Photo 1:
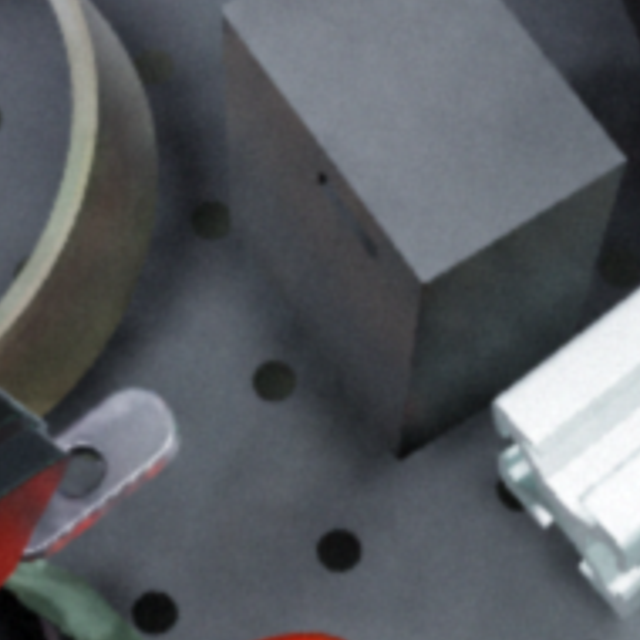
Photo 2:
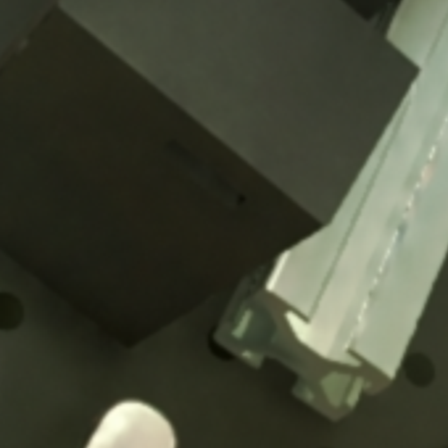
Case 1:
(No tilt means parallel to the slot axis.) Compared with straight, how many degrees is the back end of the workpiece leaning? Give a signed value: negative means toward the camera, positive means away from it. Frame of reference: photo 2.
+9°
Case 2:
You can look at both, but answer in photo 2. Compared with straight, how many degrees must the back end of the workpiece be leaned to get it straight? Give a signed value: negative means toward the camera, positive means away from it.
-9°
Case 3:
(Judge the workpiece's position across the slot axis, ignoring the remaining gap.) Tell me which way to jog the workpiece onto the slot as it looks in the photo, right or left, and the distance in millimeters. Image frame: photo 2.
Left, 9.8 millimeters
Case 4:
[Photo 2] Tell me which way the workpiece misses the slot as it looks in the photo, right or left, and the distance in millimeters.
Right, 9.8 millimeters
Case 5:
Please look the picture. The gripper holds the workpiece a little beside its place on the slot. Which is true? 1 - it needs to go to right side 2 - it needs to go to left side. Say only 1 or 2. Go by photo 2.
2
